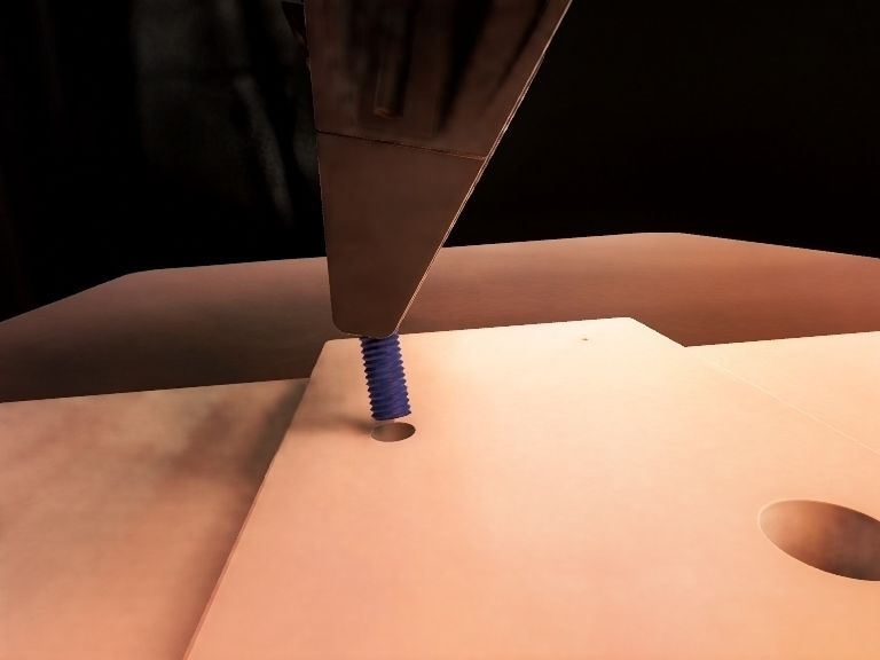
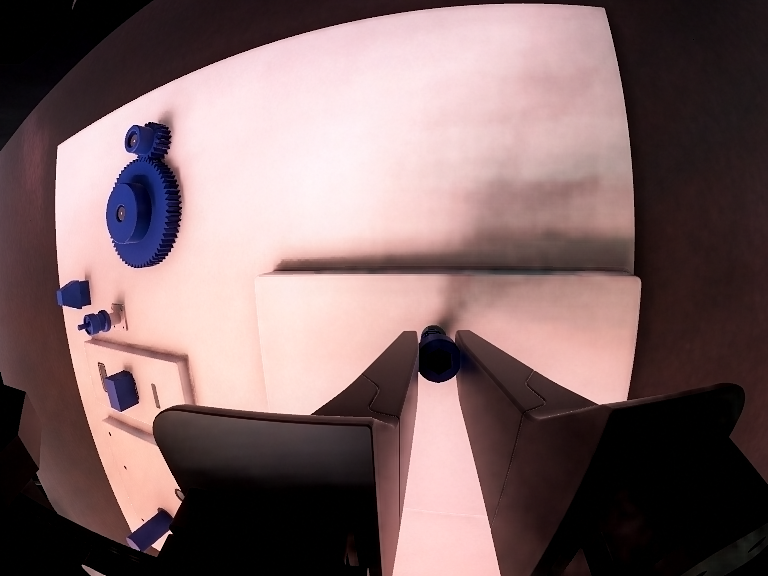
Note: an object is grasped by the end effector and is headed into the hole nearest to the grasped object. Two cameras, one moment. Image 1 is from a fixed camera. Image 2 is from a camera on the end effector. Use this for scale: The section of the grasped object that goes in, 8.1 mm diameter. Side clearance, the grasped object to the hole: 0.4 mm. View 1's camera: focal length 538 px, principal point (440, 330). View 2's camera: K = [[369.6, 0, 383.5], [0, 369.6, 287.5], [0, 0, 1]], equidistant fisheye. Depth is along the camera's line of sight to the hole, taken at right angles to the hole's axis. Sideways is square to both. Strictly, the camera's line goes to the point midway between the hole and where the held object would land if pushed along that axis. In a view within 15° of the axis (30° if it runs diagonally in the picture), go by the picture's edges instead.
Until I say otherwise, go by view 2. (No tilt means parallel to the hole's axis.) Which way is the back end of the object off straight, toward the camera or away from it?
Toward the camera, by 10.4°.
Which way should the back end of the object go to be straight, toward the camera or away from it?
Away from the camera, by 10.4°.
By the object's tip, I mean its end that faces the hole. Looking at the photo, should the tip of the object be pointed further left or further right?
It should be pointed further right.
